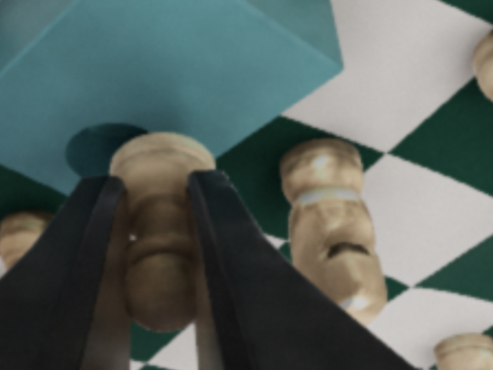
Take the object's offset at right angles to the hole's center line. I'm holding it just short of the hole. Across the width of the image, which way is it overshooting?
To the right.
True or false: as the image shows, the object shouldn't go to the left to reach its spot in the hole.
False
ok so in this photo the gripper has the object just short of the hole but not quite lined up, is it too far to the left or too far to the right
too far to the right
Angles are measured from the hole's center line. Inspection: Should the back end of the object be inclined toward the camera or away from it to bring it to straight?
The back end should be inclined 9° away from the camera.
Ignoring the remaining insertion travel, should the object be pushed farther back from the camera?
Yes.
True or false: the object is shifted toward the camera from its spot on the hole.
True
